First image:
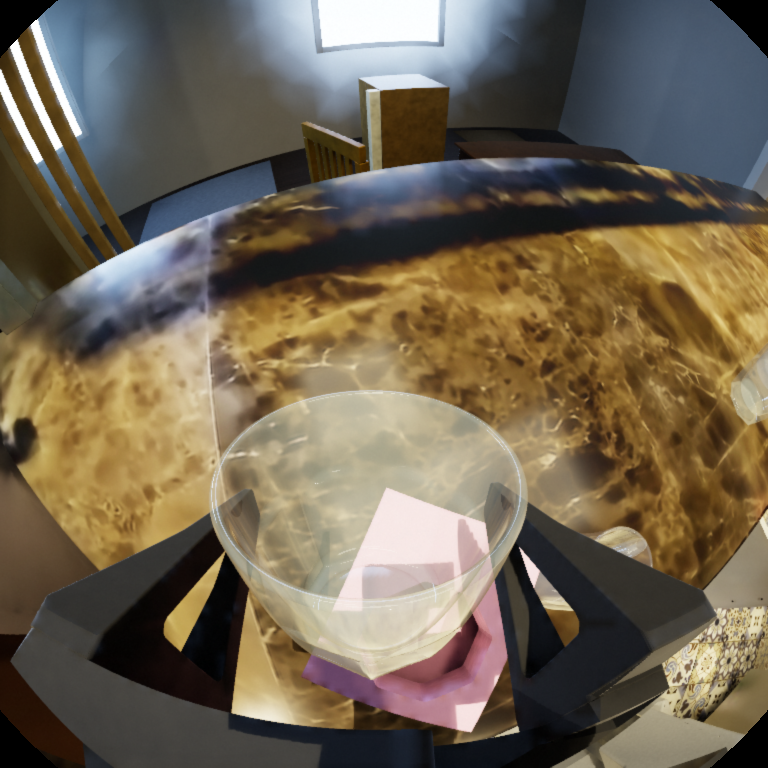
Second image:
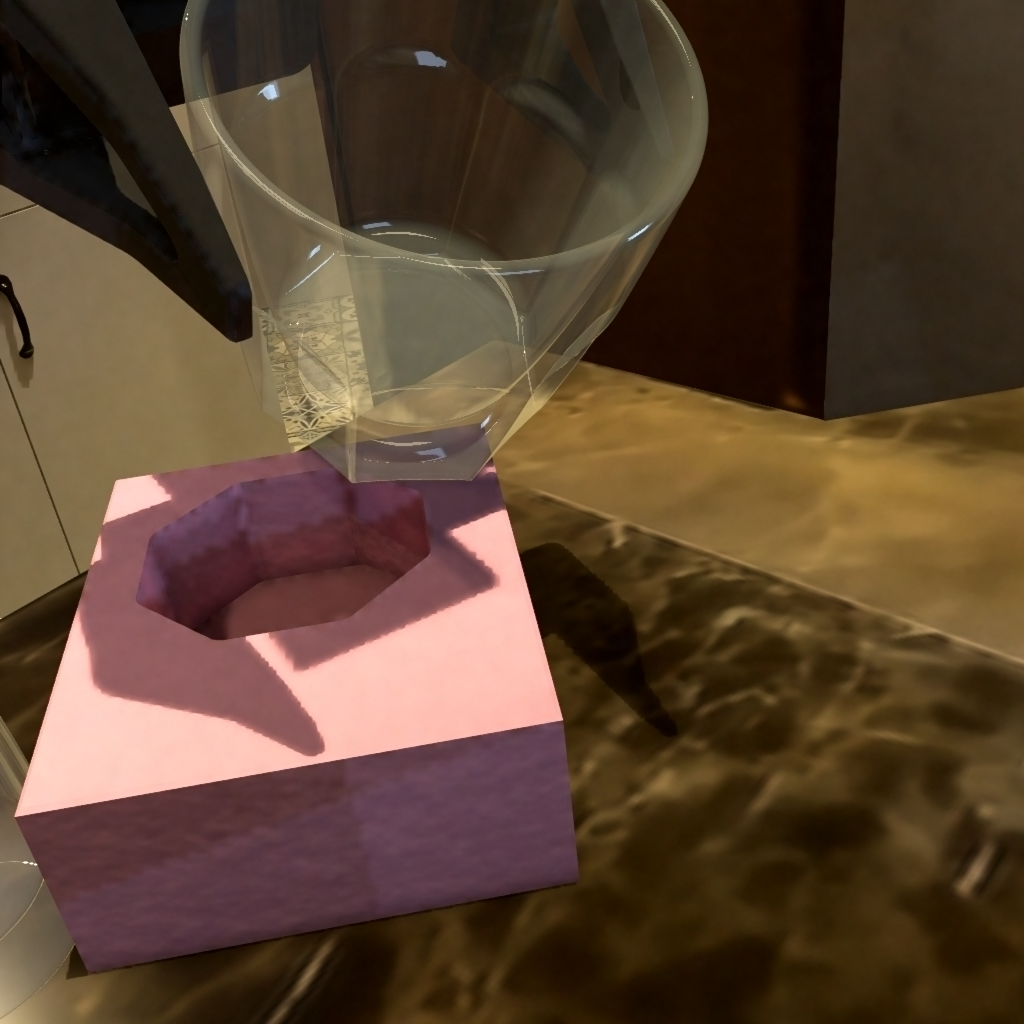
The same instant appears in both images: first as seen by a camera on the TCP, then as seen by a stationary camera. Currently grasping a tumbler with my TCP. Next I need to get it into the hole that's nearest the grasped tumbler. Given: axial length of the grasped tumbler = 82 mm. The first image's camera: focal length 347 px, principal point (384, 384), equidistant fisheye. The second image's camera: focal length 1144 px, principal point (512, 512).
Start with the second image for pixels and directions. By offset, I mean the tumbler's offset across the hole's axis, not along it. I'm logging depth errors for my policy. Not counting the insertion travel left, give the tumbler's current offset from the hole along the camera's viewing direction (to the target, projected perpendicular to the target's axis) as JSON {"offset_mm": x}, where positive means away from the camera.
{"offset_mm": -20}

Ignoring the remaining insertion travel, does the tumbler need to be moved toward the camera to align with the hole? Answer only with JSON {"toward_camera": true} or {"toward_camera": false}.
{"toward_camera": false}

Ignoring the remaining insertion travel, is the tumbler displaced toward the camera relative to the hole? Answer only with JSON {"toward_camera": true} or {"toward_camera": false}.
{"toward_camera": true}

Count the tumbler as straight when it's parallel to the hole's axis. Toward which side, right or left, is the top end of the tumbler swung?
right

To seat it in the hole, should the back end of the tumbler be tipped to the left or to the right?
left

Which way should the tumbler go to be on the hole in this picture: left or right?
left

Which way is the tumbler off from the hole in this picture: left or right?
right

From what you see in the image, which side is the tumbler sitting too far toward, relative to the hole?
The right

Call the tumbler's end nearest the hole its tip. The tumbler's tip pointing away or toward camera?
away

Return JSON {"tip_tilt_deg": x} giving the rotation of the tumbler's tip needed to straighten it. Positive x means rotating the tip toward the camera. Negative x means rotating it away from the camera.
{"tip_tilt_deg": 34}

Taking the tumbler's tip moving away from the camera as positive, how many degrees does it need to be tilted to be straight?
-34°
